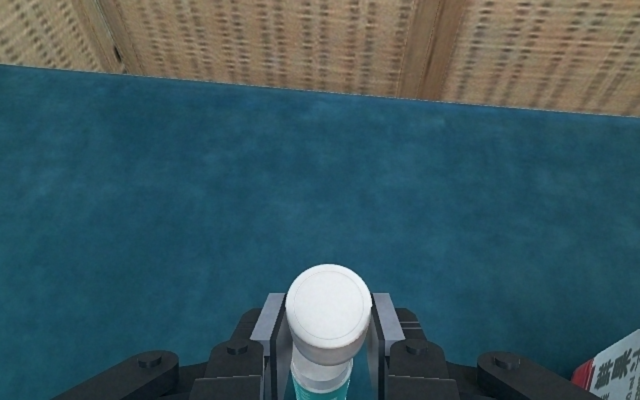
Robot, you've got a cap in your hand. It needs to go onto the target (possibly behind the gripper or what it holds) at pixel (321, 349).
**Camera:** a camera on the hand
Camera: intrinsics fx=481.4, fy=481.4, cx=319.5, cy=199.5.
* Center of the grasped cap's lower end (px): (328, 327)
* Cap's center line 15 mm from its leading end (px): (328, 314)
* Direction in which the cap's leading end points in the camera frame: [0.02, 0.49, 0.87]
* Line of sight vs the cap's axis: 14°
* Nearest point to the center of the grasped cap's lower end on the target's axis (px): (321, 334)
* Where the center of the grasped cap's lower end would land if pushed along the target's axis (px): (328, 343)
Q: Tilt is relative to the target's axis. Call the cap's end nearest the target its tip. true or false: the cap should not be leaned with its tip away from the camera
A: true
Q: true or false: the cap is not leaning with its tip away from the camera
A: false
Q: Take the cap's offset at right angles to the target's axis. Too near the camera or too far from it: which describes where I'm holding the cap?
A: Too far from it.
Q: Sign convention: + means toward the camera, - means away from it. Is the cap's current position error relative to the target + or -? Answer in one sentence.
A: The error is -.
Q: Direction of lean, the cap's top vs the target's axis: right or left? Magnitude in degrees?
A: 0°
